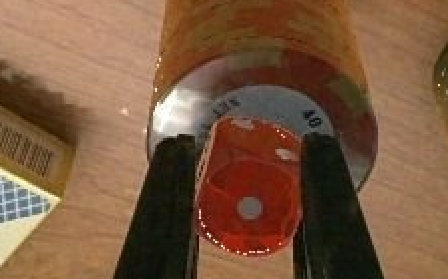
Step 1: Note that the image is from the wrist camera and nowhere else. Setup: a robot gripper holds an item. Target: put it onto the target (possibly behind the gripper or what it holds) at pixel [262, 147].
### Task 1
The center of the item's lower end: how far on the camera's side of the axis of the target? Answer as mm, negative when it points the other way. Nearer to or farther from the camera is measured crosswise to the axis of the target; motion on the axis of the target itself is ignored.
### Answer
-0.1
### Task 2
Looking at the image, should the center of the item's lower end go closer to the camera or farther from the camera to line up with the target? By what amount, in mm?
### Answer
0.1 mm closer
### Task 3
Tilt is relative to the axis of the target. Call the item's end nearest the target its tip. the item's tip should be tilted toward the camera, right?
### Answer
yes
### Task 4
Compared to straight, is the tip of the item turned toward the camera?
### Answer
No
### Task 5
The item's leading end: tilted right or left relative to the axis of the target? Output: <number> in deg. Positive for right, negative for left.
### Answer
-1
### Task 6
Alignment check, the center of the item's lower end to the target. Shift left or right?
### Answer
Right
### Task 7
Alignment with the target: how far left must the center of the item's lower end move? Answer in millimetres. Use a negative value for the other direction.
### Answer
-2.5
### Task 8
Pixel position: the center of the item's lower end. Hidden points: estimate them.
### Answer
(248, 163)
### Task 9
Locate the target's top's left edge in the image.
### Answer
(145, 151)
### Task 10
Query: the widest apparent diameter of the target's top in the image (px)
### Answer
232
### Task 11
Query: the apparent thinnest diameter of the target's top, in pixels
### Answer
188
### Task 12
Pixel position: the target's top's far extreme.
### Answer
(264, 236)
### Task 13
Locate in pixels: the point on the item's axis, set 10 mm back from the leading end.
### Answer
(249, 190)
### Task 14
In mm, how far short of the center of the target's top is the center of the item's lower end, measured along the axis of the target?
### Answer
4.0 mm
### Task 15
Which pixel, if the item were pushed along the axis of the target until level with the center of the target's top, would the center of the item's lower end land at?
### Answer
(247, 148)
